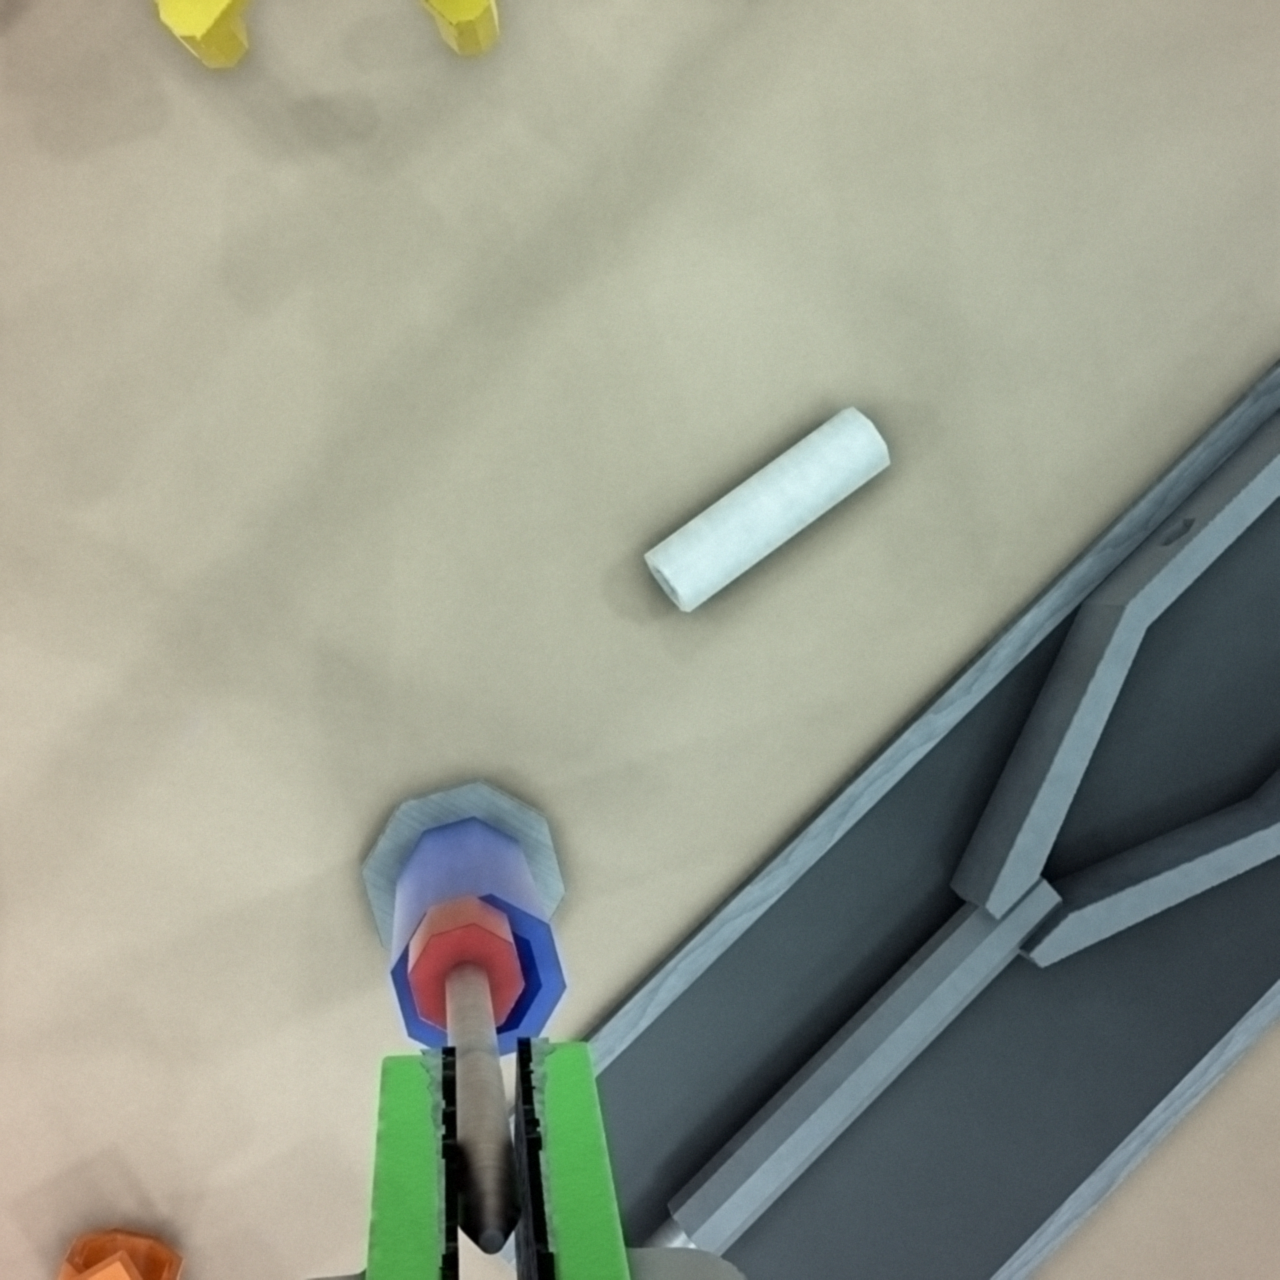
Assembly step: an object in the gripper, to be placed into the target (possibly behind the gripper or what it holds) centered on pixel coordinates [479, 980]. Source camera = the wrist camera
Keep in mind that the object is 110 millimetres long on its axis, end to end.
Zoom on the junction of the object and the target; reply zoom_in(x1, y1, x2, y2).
zoom_in(300, 810, 610, 1120)
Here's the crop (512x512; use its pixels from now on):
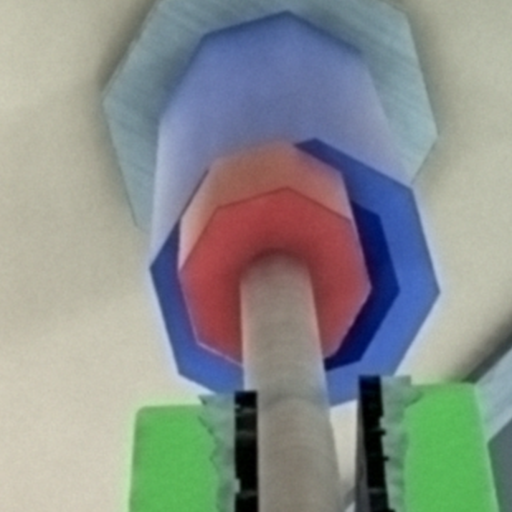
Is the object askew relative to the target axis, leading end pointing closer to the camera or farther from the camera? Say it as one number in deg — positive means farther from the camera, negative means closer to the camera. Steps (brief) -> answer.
If it were straight, the object would be seen about 16° from end-on
It's seen about 15° from end-on
Its back end leans 16 - 15 = 1° closer to the camera, so its leading end points farther from the camera
So: 1
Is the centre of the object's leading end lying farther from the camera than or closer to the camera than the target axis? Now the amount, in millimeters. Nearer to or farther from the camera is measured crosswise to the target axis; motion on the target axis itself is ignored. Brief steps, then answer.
Leading end at (270, 226), target at (296, 282)
Gap along the axis ≈ 0.3 mm
Pushed straight in, it lands at (269, 225)
Its miss has a component of 59.8 px closer to the camera
Scale that way ≈ 8.87 px/mm
Offset = 59.8 / 8.87 = 6.7 mm
So: closer, 6.7 mm
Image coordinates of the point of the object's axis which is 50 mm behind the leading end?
(284, 378)
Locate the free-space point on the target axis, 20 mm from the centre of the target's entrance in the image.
(305, 342)
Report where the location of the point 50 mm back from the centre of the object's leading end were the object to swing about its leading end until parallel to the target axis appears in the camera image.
(288, 386)
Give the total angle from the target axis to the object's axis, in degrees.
1°
